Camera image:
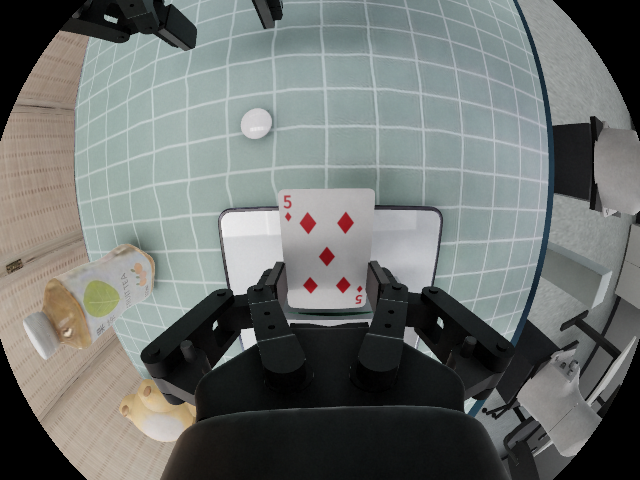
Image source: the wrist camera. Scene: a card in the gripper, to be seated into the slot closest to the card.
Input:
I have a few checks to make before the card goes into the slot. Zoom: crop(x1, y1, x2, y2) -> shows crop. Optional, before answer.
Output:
crop(250, 170, 440, 360)
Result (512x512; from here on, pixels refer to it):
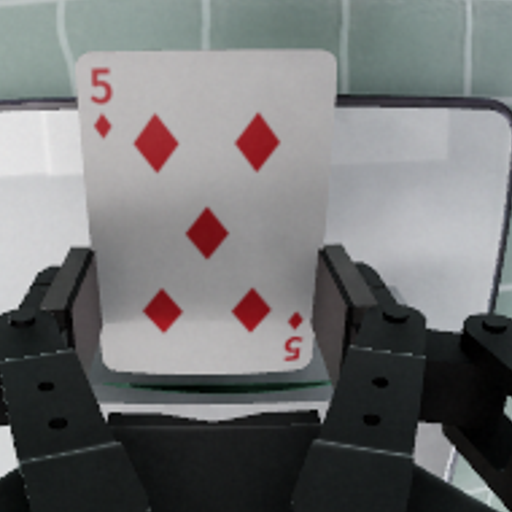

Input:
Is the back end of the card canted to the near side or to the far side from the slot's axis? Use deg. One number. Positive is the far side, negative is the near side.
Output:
-8

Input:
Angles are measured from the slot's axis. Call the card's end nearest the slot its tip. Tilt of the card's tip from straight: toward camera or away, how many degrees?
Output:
Away, 8°

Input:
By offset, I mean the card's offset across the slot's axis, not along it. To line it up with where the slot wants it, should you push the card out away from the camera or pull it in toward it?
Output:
Push out

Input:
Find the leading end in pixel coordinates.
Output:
x=207, y=372

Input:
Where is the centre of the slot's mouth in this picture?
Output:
x=231, y=388

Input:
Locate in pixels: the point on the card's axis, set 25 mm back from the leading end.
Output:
x=207, y=295

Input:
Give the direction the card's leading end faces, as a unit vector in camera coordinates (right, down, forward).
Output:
[0.01, 0.91, 0.40]

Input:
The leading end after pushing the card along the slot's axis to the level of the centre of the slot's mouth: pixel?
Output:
x=207, y=393

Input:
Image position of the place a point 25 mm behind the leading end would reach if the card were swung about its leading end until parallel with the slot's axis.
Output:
x=207, y=288
